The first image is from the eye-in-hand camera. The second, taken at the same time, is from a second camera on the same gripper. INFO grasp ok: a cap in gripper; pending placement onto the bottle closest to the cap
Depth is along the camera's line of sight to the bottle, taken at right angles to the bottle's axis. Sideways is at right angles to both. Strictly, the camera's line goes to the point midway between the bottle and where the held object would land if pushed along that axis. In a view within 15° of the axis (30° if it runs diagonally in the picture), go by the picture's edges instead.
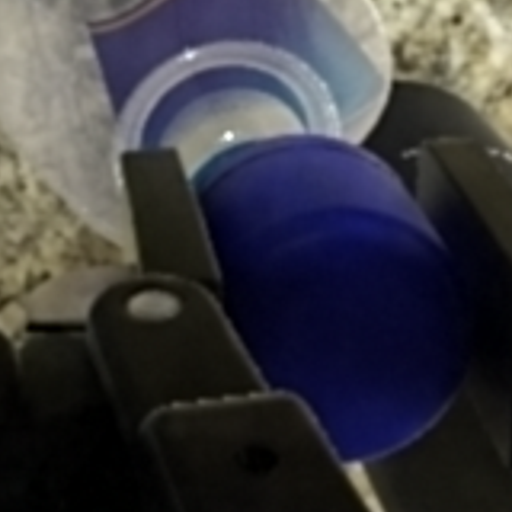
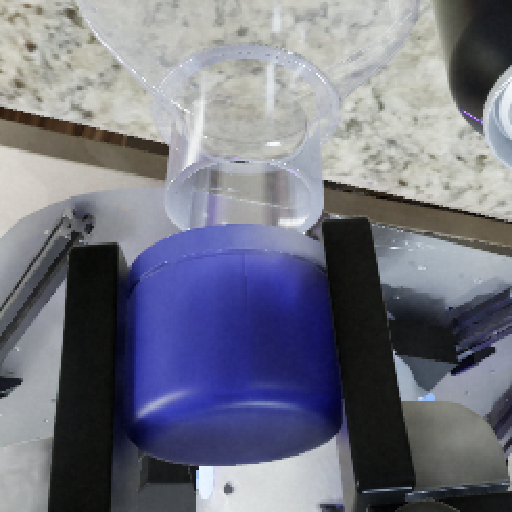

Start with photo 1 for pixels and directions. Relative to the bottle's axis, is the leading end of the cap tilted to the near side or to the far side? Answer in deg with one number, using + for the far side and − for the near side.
6

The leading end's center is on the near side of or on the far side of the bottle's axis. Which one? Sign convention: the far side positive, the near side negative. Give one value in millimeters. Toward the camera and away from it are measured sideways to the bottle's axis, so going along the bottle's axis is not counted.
-0.5

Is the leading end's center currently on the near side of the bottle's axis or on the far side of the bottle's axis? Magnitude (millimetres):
Near side, 0.5 mm

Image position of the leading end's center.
(295, 251)

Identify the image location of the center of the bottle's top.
(259, 214)

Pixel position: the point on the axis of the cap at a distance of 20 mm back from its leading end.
(333, 333)

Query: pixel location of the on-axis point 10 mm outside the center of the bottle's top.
(278, 254)

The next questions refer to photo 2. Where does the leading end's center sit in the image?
(232, 274)

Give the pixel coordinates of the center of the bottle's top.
(244, 204)

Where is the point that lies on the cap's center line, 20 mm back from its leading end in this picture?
(237, 412)

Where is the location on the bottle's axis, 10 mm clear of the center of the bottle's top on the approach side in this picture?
(242, 258)

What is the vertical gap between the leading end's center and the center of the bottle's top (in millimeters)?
11.8 mm

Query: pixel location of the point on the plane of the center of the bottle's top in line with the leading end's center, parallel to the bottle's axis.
(234, 209)

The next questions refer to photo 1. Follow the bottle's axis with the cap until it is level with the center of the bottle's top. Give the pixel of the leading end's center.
(271, 204)

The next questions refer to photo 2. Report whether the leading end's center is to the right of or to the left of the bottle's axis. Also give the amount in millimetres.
Left, 1.5 mm
